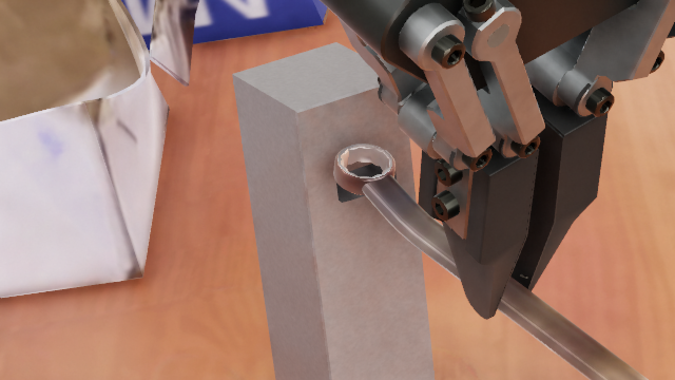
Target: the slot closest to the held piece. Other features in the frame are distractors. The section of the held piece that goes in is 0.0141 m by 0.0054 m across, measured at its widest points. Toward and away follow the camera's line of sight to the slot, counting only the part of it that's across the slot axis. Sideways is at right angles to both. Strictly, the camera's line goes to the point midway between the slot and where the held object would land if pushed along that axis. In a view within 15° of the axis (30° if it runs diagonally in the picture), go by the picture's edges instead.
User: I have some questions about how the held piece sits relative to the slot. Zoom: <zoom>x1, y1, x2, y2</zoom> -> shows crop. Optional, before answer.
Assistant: <zoom>240, 40, 510, 310</zoom>
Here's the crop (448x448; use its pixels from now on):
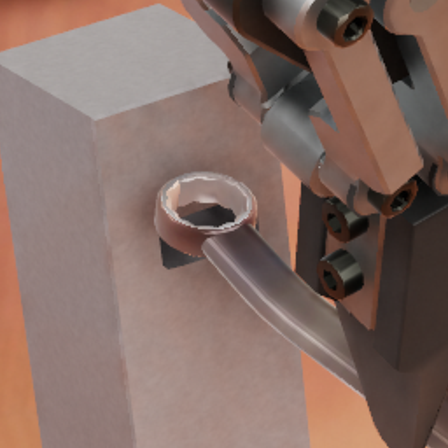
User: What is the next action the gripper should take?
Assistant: Tilt the held piece's back end 6° up in the image and 18° toward the camera, pivoting on its leading end. Move the held piece 2.8 mm down in the image and 11.0 mm away from the camera. Then guide it straight in.
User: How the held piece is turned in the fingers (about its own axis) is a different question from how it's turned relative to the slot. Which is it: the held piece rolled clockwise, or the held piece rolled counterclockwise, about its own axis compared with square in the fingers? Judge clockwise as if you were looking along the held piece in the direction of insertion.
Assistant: clockwise
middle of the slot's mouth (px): (209, 232)
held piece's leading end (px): (173, 187)
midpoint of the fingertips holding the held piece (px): (414, 438)
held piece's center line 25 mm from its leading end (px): (290, 278)
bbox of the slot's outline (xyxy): [157, 192, 260, 272]
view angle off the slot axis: 36°
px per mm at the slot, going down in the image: 7.0
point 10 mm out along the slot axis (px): (245, 254)
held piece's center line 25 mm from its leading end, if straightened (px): (265, 242)
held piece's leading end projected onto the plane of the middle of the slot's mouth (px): (166, 183)
